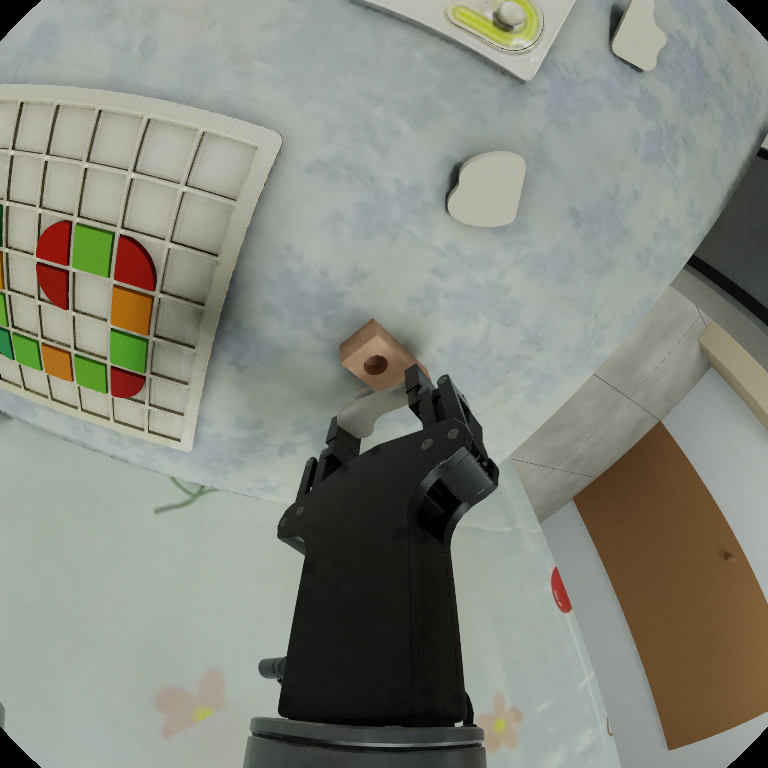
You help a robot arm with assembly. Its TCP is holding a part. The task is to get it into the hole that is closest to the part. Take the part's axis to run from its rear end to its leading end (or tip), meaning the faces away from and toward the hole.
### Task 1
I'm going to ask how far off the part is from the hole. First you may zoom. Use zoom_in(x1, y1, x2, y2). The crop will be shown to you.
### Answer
zoom_in(310, 340, 410, 440)
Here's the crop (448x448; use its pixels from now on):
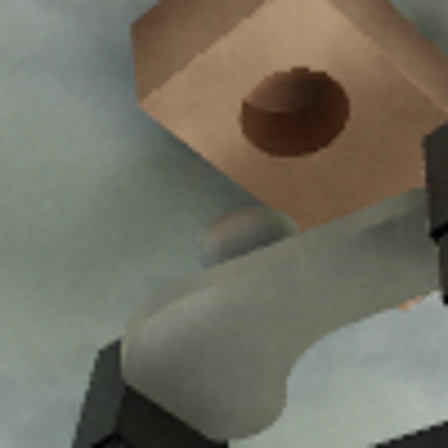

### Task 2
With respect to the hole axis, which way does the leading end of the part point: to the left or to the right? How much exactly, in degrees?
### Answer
left, 1 degree

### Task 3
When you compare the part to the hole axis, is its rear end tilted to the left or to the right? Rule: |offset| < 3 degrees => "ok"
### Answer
ok

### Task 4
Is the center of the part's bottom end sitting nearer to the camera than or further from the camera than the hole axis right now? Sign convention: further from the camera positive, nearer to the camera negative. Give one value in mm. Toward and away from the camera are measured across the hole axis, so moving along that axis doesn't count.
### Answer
3

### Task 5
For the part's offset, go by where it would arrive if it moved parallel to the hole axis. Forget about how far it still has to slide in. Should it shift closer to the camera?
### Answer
Yes
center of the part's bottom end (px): (246, 230)
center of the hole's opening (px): (294, 114)
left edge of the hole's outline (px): (239, 124)
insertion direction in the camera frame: [-0.15, -0.65, 0.74]
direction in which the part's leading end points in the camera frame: [-0.16, -0.66, 0.73]
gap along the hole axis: 16 mm
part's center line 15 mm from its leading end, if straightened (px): (261, 320)
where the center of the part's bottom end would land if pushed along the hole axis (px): (232, 144)
